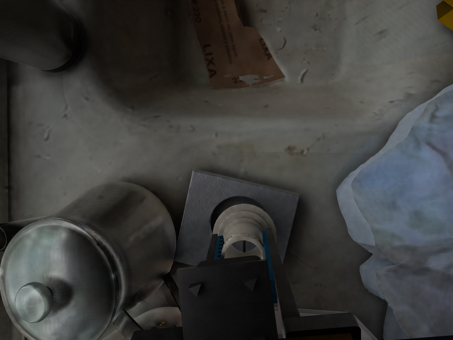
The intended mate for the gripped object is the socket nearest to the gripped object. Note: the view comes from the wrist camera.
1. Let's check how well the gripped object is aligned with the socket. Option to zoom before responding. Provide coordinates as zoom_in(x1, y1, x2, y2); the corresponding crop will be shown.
zoom_in(200, 160, 330, 290)
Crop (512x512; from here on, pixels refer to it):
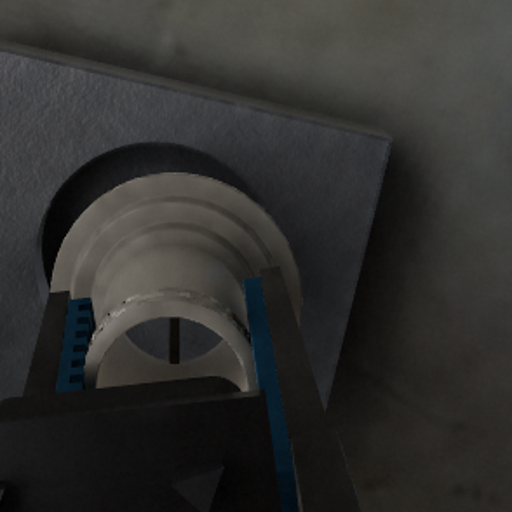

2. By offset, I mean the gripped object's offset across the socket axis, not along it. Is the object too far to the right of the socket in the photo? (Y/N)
Y

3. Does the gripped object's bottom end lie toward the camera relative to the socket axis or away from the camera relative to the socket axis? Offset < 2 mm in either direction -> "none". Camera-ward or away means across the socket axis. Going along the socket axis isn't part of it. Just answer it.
none

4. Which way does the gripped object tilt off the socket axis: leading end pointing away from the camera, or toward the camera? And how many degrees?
Away, 0.9 degrees

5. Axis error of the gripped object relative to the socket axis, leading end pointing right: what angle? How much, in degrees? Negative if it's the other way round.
-0.3
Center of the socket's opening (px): (156,263)
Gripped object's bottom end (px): (175,296)
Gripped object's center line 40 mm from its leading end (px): (172,362)
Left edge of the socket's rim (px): (35,249)
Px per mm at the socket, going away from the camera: 4.4

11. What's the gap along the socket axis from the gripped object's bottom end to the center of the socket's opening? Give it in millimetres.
Hard to tell from nearly end-on: about 4 to 30 mm. A look from the side would help.
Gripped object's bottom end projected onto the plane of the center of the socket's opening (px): (177,267)
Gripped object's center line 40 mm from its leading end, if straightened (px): (171,365)
